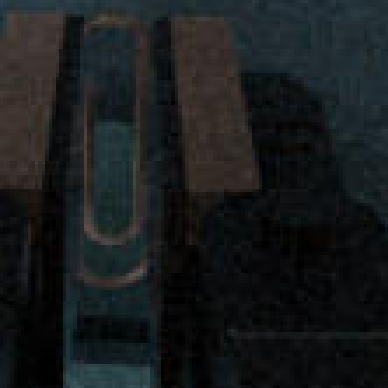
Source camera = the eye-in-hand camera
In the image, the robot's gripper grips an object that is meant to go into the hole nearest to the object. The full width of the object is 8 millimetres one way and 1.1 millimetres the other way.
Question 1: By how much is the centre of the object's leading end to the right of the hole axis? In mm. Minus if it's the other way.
0.2

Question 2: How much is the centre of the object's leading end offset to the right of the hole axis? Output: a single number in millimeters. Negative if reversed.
0.2

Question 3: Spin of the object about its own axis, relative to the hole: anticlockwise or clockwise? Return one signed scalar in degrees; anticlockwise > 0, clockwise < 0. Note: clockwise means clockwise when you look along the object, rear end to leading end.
23

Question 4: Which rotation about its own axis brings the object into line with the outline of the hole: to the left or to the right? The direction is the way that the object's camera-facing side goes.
Left

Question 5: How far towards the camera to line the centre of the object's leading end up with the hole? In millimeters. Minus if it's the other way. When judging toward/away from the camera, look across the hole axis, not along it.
0.0

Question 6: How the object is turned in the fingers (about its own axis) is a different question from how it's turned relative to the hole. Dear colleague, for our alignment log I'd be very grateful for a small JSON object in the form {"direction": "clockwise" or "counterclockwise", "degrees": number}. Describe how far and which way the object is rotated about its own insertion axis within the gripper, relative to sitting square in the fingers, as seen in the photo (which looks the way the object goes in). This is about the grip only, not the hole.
{"direction": "counterclockwise", "degrees": 13}

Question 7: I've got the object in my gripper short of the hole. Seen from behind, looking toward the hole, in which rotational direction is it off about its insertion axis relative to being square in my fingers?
Counter-clockwise

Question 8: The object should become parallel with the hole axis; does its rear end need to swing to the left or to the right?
Left

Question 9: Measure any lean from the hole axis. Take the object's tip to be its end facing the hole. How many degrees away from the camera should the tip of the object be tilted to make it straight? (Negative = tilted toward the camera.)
-2°

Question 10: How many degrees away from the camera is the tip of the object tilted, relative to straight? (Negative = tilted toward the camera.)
2°

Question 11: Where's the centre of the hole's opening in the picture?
(114, 329)

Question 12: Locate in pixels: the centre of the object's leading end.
(113, 287)

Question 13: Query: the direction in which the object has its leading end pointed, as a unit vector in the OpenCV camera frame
[0.00, 0.93, 0.36]

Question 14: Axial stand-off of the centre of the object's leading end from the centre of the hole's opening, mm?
4.5 mm

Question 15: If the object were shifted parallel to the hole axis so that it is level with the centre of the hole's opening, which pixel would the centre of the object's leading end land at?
(116, 328)

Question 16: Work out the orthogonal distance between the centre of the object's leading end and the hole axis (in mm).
0.2 mm
